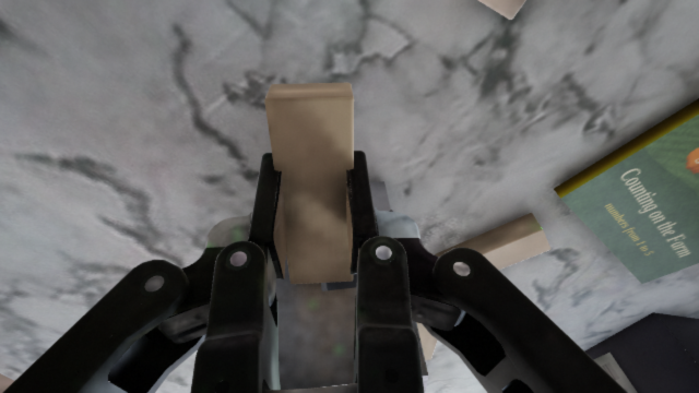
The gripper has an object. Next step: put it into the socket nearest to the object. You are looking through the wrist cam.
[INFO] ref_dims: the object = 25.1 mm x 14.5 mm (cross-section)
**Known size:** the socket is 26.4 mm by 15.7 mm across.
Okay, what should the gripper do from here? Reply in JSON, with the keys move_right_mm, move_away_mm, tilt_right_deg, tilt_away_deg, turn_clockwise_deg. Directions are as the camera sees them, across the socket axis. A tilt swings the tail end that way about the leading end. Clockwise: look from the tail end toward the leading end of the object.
{"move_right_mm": 12.1, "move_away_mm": -0.4, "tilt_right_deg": -6, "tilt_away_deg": -8, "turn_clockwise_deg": 0}
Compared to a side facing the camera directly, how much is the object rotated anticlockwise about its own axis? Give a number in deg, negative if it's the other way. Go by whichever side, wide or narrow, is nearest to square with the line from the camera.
-3.0
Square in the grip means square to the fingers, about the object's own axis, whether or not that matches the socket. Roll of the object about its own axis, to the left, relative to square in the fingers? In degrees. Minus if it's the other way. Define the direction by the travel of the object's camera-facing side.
0.1
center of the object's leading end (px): [322, 270]
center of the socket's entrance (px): [351, 271]
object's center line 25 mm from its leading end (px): [318, 223]
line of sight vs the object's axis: 44.1°
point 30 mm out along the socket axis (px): [345, 224]
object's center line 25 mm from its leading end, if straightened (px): [312, 231]
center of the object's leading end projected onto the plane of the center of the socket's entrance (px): [323, 276]
